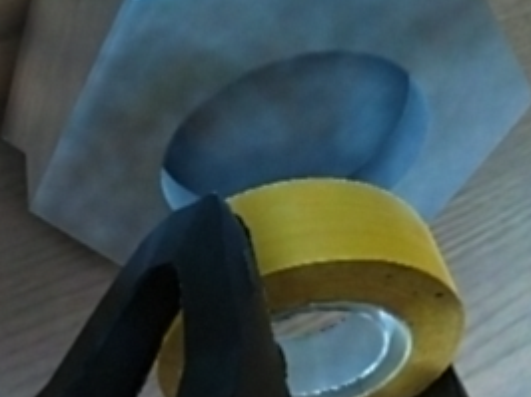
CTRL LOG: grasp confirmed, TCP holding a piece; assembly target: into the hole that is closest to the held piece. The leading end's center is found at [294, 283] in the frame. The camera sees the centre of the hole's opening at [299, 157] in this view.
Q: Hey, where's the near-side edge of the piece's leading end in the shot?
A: [257, 186]
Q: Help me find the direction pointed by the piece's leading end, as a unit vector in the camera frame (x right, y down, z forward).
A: [-0.16, -0.49, 0.86]
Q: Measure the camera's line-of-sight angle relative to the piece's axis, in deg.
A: 50.7 deg
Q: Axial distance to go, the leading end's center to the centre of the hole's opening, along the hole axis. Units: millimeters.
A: 30 mm
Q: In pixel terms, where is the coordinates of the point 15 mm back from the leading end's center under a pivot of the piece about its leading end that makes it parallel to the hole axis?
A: [317, 350]
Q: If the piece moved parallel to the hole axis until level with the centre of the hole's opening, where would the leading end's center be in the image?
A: [256, 168]
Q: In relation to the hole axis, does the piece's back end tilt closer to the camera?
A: yes
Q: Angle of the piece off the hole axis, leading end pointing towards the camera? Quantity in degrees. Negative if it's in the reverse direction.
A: -9.7
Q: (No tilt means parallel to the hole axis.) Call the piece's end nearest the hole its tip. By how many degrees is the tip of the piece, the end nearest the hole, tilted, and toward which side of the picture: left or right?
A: 3.3° to the right
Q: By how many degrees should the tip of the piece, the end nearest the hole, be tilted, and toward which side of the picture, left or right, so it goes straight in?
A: 3.3° to the left
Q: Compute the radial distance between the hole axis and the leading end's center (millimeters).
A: 10 mm
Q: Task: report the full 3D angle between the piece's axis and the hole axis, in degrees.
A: 10.3 deg
